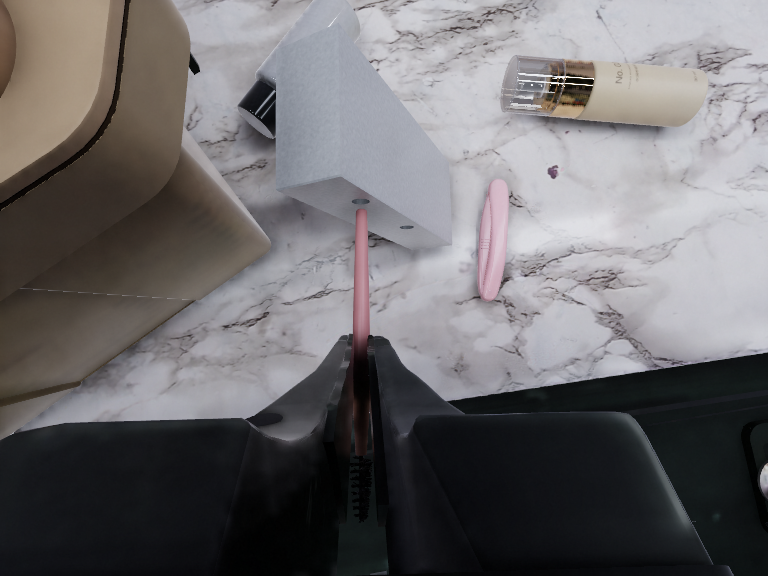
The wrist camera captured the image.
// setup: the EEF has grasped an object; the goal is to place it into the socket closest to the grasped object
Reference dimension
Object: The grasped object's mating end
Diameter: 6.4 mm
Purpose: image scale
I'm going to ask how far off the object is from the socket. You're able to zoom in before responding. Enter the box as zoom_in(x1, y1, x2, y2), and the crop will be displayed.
zoom_in(320, 190, 430, 300)
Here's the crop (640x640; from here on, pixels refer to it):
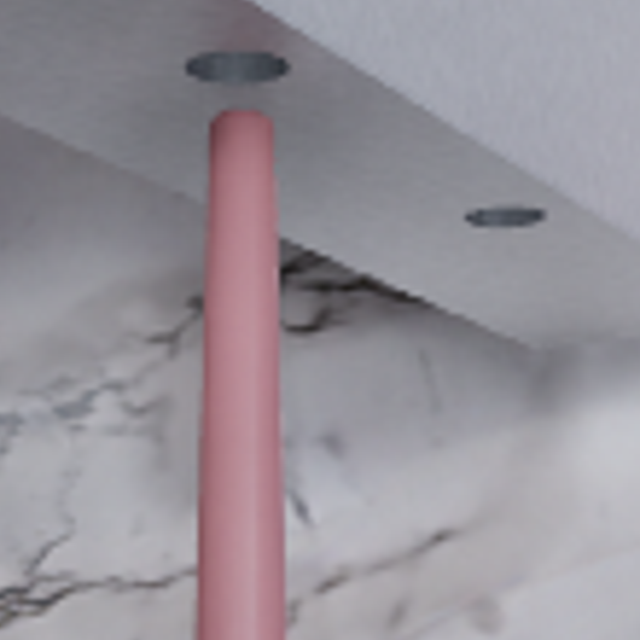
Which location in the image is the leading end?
x=241, y=116
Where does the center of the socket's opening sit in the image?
x=236, y=67
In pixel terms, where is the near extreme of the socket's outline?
x=236, y=50
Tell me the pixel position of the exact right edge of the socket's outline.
x=289, y=67
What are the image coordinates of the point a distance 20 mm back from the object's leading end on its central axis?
x=241, y=388
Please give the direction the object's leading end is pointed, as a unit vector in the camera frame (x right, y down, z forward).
[-0.01, -0.98, 0.18]
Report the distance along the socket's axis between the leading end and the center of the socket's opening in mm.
1.5 mm
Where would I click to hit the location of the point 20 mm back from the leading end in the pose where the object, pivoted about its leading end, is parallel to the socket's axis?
x=247, y=393
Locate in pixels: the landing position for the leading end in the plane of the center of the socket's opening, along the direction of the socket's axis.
x=241, y=96
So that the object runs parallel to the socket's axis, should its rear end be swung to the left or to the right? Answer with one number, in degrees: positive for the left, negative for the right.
-1
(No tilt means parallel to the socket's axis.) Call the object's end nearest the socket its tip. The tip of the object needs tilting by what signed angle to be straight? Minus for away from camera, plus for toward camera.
+5°
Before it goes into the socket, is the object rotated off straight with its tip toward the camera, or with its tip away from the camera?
It's rotated with its tip away from the camera.
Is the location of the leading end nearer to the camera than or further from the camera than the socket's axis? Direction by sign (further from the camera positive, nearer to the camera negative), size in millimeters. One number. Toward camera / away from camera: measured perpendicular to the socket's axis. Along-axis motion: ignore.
6.3
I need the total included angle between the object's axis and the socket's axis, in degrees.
5
